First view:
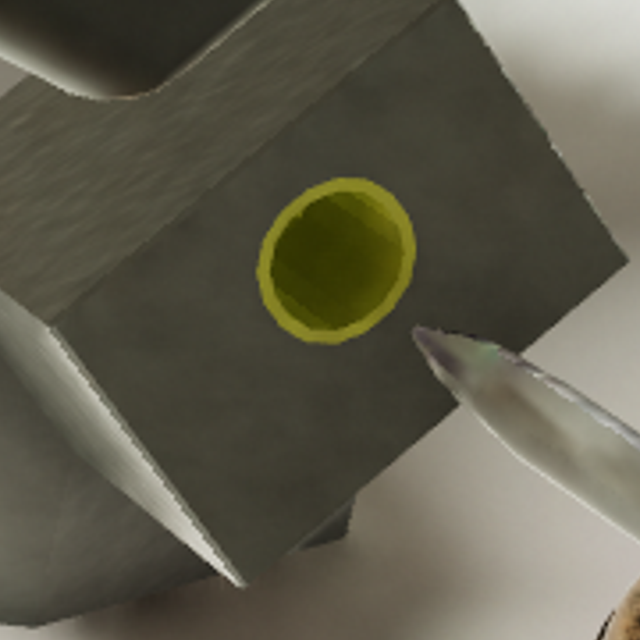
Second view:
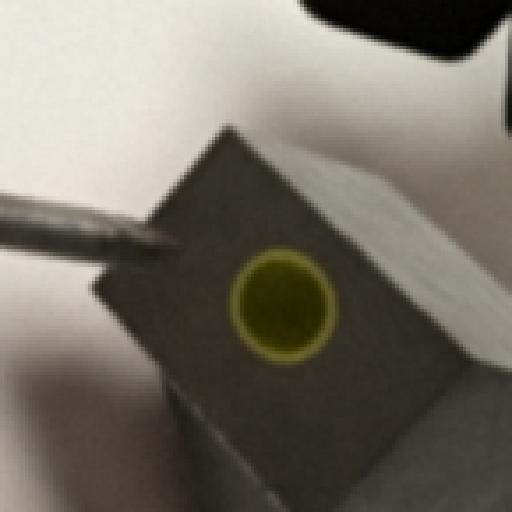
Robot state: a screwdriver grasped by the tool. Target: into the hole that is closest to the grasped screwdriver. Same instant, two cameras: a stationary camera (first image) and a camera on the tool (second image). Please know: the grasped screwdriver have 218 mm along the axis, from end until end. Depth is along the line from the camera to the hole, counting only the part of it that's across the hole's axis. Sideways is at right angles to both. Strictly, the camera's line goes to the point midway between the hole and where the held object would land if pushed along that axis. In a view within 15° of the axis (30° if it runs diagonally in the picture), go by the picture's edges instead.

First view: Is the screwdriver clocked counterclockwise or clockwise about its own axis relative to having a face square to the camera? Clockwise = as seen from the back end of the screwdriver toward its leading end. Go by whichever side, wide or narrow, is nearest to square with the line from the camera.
clockwise
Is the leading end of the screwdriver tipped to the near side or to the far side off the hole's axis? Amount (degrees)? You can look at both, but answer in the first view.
5.8 degrees to the near side
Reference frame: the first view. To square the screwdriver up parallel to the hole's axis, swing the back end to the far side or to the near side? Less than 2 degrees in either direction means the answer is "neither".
near side
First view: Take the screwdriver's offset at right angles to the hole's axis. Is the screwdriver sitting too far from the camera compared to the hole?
No
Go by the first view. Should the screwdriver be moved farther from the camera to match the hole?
Yes
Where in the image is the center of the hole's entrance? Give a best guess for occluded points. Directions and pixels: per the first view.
(337, 261)
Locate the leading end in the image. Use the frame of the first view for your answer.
(415, 331)
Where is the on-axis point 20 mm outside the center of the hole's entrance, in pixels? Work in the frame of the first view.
(476, 359)
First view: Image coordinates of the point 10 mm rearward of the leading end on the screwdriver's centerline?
(499, 390)
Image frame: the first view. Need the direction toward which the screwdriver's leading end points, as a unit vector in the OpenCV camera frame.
[-0.60, -0.38, 0.70]
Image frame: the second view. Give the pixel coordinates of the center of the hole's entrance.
(282, 305)
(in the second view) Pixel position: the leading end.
(185, 251)
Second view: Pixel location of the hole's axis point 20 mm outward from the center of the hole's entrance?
(156, 266)
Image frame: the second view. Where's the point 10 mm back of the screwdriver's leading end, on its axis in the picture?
(117, 240)
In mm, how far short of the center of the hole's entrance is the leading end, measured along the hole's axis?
16 mm
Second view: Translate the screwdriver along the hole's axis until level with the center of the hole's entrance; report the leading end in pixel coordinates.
(284, 283)
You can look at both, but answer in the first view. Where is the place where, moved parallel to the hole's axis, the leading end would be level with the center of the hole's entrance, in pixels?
(307, 254)
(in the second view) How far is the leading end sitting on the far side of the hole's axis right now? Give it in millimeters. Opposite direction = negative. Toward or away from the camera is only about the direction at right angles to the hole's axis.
0
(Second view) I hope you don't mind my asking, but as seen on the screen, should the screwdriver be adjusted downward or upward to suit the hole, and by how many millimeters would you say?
Downward, 2 mm
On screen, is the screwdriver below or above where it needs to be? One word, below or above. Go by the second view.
above
